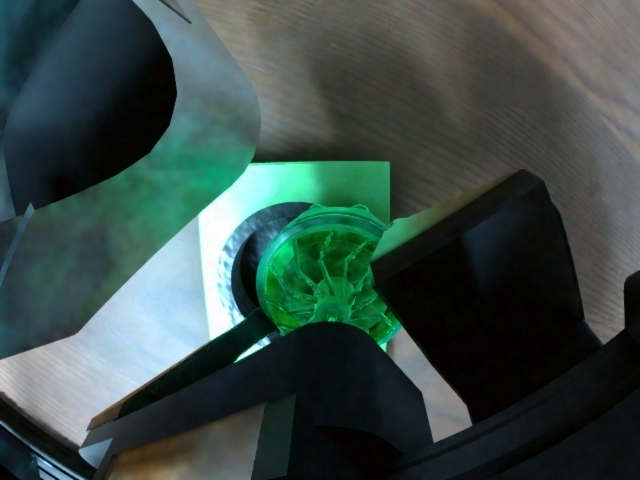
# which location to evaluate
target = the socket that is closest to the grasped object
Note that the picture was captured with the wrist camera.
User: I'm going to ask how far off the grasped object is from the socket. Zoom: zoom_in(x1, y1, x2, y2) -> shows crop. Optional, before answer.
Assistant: zoom_in(110, 50, 490, 430)
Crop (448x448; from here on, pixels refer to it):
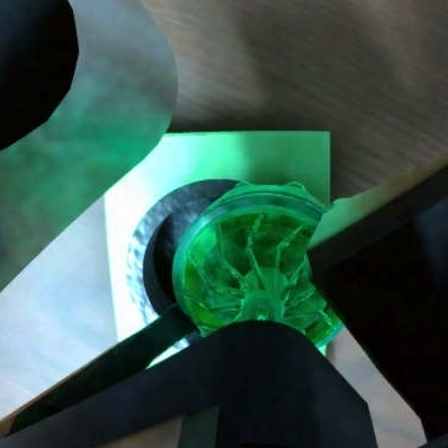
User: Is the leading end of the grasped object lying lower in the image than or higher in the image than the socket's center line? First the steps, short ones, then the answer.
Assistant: Leading end at (269, 254), socket at (219, 274)
Gap along the axis ≈ 7.3 mm
Pushed straight in, it lands at (266, 249)
Its miss has a component of 24.7 px toward the top of the picture
Scale that way ≈ 2.91 px/mm
Offset = 24.7 / 2.91 = 8.5 mm
=> Higher
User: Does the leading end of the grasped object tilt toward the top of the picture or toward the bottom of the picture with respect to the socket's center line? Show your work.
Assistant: Leading end at (269, 254)
30 mm back along its center line: (262, 305)
If it were straight, that would be at (285, 281)
The difference has a component of 25.0 px toward the bottom of the picture
At about 3.89 px/mm, that's 25.0 / 3.89 = 6.4 mm
Its back end leans asin(6.4 / 30) = 12° that way, so its leading end points toward the top of the picture
=> Up
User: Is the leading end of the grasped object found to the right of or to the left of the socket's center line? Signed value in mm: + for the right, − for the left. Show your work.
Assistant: Leading end at (269, 254), socket at (219, 274)
Gap along the axis ≈ 7.3 mm
Pushed straight in, it lands at (266, 249)
Its miss has a component of 47.7 px to the right
Scale that way ≈ 3.0 px/mm
Offset = 47.7 / 3.0 = 15.9 mm
=> 15.9
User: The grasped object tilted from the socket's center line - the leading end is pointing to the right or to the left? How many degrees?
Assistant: 10 degrees right
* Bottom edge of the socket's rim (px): (220, 345)
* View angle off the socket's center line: 16 degrees
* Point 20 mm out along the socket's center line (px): (219, 293)
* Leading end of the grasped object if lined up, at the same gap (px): (219, 280)
